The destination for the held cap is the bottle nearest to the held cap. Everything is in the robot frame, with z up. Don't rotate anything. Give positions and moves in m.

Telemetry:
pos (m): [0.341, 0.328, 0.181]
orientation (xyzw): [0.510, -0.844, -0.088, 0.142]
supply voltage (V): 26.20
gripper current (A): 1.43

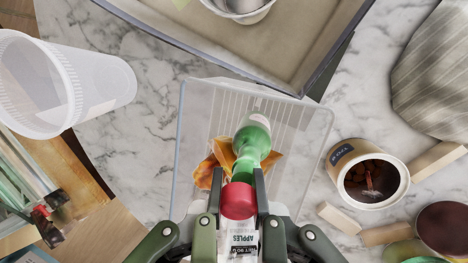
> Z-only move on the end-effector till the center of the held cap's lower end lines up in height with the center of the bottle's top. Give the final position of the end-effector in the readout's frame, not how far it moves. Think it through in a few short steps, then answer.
Now at [0.341, 0.328, 0.181]
Move by [0.000, 0.000, -0.015]
x: 0.341 + 0.000 = 0.341
y: 0.328 + 0.000 = 0.328
z: 0.181 - 0.015 = 0.166
So: [0.341, 0.328, 0.166]
